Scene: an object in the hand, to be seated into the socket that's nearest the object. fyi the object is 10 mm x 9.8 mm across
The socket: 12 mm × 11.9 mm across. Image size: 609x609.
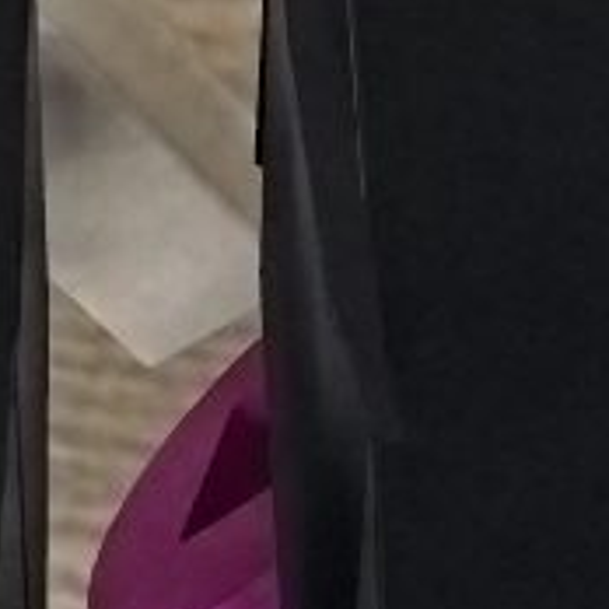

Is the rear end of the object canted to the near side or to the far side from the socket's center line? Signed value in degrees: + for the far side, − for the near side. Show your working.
If it were straight, the object would be seen about 76° from end-on
It's seen about 54° from end-on
Its rear end leans 76 - 54 = 22° to the near side, so its leading end points to the far side
Answer: -22

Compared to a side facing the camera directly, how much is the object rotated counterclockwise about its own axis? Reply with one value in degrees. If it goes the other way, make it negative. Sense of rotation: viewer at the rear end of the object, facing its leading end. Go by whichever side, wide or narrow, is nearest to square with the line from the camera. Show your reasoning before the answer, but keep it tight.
Across its leading end, its midline runs from (147, 301) to (298, 212)
Square to the camera, that would run from (157, 330) to (285, 186)
So it's rolled about 29° clockwise
Answer: -29

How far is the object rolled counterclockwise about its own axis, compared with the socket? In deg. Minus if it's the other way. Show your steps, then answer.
Across its leading end, its midline runs from (147, 301) to (298, 212)
Matched to the socket, that would run from (147, 294) to (298, 219)
So it's rolled about 6° counterclockwise
Answer: 6

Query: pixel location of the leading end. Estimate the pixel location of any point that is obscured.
(221, 257)

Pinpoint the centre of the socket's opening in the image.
(287, 418)

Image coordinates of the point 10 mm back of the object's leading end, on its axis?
(103, 142)

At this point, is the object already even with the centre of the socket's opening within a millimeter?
No

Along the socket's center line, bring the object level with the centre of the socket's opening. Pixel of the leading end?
(327, 376)

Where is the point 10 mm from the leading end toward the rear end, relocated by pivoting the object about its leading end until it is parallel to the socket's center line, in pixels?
(95, 114)
